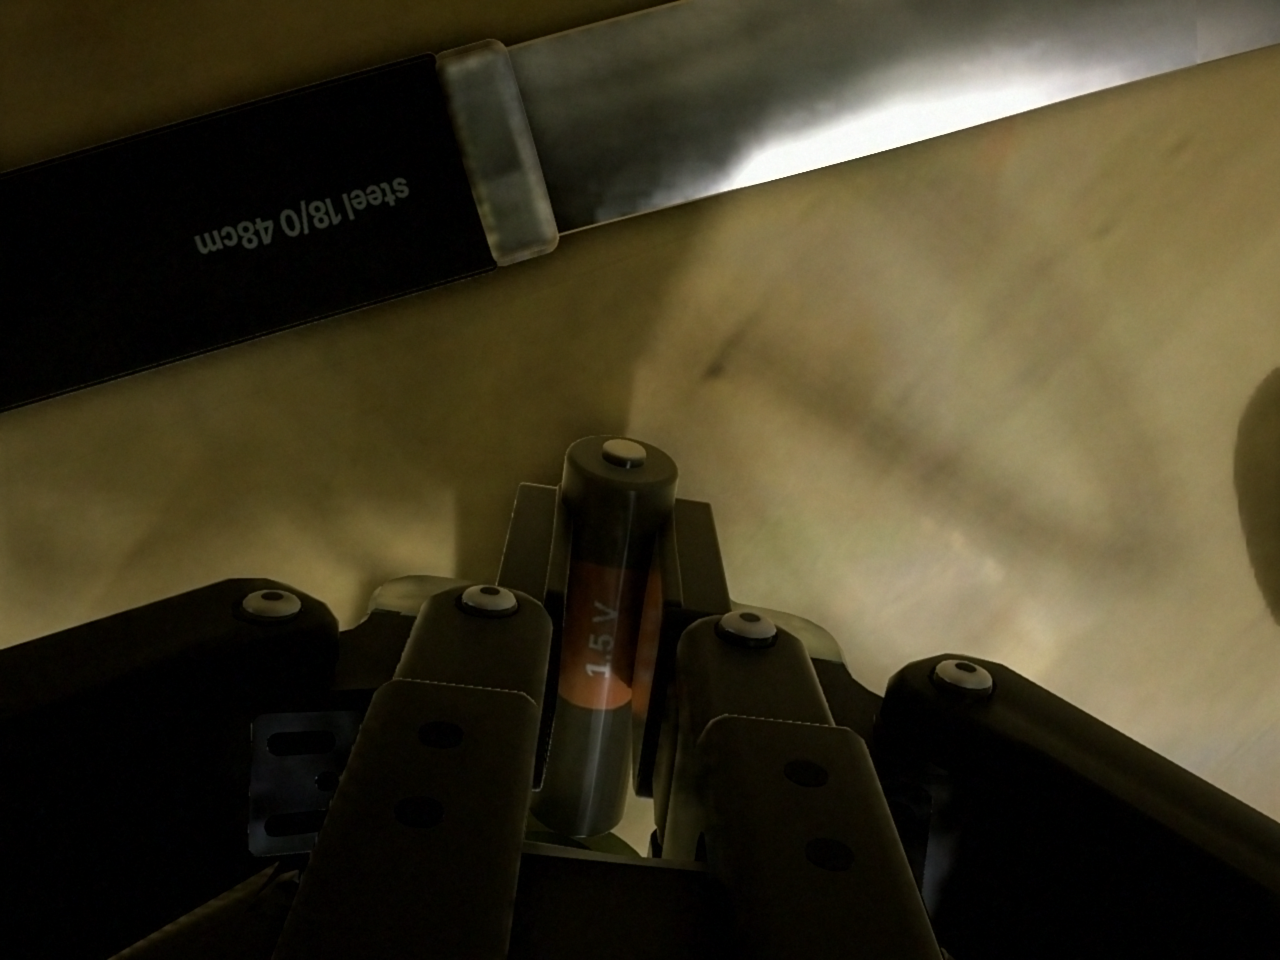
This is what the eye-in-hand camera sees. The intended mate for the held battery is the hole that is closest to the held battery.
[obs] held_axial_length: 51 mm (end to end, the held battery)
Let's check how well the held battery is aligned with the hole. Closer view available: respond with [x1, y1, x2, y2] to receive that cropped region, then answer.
[230, 290, 900, 960]
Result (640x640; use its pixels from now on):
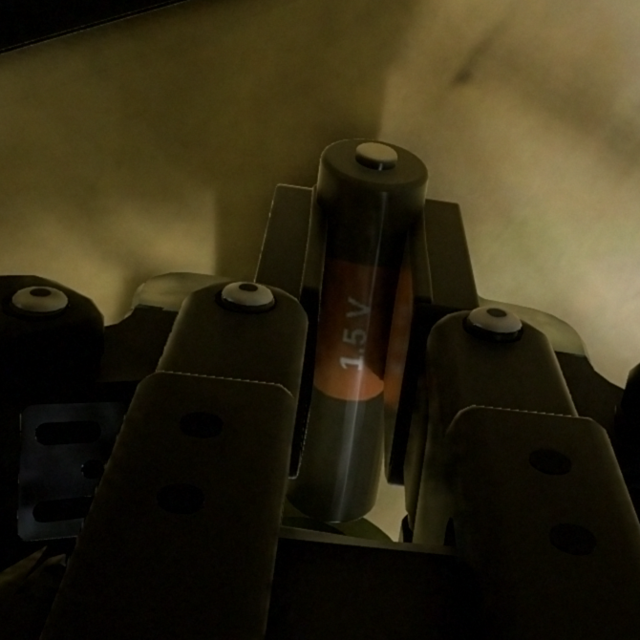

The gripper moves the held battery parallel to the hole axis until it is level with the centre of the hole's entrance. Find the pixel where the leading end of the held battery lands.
[318, 522]

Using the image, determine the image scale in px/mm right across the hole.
7.6

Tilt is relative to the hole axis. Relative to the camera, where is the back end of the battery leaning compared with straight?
Toward the camera

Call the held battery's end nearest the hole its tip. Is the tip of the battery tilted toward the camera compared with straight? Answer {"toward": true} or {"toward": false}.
{"toward": false}

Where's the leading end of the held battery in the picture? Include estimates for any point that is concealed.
[328, 493]

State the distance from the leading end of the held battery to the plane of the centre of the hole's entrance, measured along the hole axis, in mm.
4.8 mm

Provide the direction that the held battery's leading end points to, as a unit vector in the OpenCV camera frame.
[-0.16, 0.90, 0.41]

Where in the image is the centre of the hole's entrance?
[314, 555]

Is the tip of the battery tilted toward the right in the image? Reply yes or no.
yes

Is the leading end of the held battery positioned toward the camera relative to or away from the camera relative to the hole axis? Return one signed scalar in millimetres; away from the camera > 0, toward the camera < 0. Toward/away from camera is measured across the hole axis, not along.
7.7

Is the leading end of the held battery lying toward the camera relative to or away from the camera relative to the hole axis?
away
